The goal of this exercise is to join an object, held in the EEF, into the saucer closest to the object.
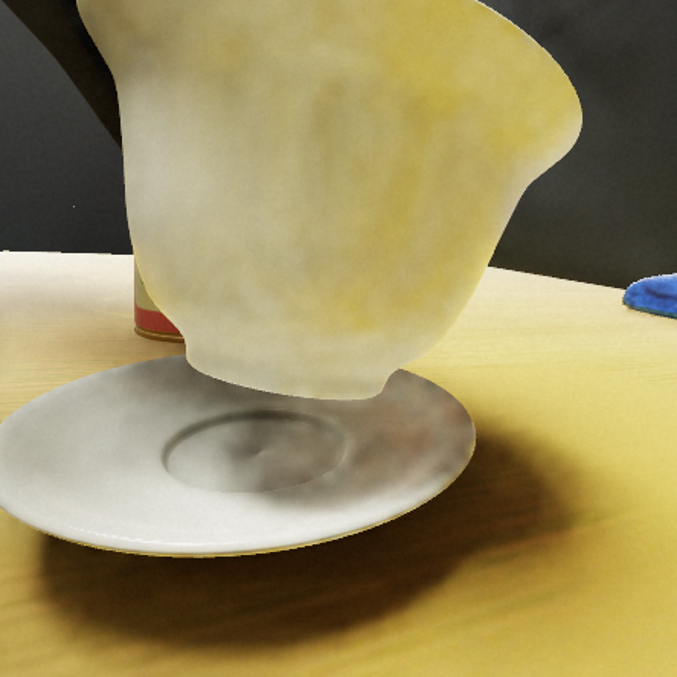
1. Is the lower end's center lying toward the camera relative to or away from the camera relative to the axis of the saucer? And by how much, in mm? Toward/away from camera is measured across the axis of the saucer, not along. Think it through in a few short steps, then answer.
Lower end at x=288, y=373, saucer at x=261, y=404
Gap along the axis ≈ 10.9 mm
Pushed straight in, it lands at x=286, y=428
Its miss has a component of 24.0 px toward the camera
Scale that way ≈ 1.93 px/mm
Offset = 24.0 / 1.93 = 12.4 mm
=> Toward, 12.4 mm

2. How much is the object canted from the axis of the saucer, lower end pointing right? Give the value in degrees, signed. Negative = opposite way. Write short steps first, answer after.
Lower end at x=288, y=373
50 mm back along its center line: x=340, y=119
If it were straight, that would be at x=298, y=101
The difference has a component of 45.1 px right
At about 5.45 px/mm, that's 45.1 / 5.45 = 8.3 mm
Its tail end leans asin(8.3 / 50) = 10° that way, so its lower end points left
=> -10

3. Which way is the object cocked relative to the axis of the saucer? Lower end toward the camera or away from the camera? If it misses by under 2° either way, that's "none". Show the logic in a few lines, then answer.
If it were straight, the object would be seen about 72° from end-on
It's seen about 80° from end-on
Its tail end leans 80 - 72 = 8° away from the camera, so its lower end points toward the camera
=> Toward

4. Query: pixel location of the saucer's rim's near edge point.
x=249, y=528

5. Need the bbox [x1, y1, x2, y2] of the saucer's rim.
[10, 352, 459, 529]

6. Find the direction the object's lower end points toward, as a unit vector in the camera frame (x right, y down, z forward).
[-0.20, 0.98, -0.04]
